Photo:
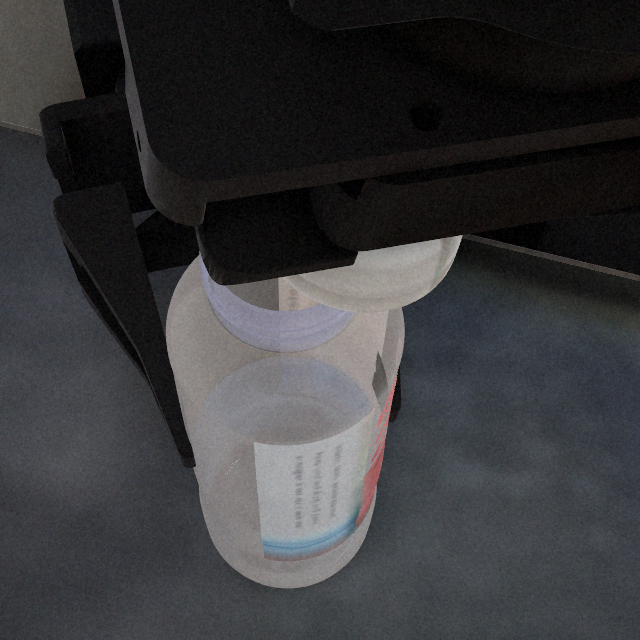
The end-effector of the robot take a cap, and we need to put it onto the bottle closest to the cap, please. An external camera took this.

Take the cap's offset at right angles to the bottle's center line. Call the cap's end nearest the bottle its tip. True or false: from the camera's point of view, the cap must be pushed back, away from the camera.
False
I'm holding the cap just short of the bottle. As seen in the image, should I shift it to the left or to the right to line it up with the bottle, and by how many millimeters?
To the left, 15.1 mm
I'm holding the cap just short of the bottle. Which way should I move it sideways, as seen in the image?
Left.
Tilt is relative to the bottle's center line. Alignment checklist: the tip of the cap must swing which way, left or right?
right
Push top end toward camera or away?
toward
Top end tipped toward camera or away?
away
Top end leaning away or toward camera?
away
